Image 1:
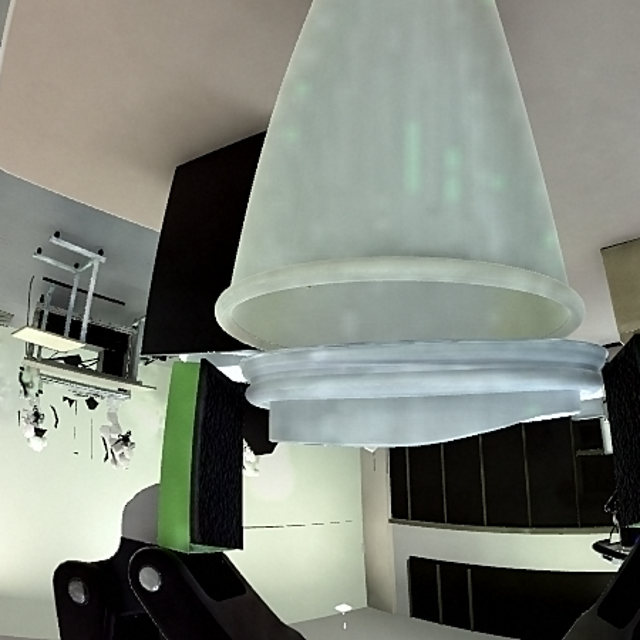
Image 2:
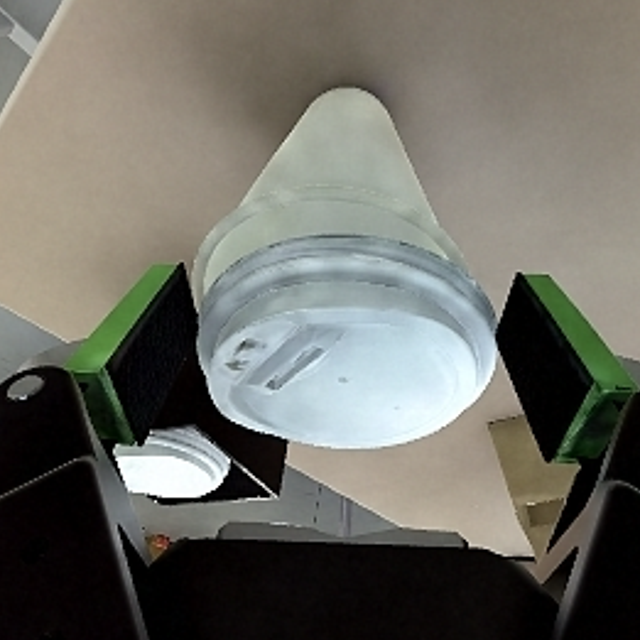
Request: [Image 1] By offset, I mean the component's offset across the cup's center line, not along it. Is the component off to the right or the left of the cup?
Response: It's off to the right.

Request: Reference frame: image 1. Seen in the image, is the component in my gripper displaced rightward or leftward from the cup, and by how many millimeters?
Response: Rightward, 5.5 mm

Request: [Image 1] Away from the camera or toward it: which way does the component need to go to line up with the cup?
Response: toward

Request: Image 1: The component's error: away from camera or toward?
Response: Away from the camera.

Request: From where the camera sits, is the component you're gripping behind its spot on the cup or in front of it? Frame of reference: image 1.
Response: Behind
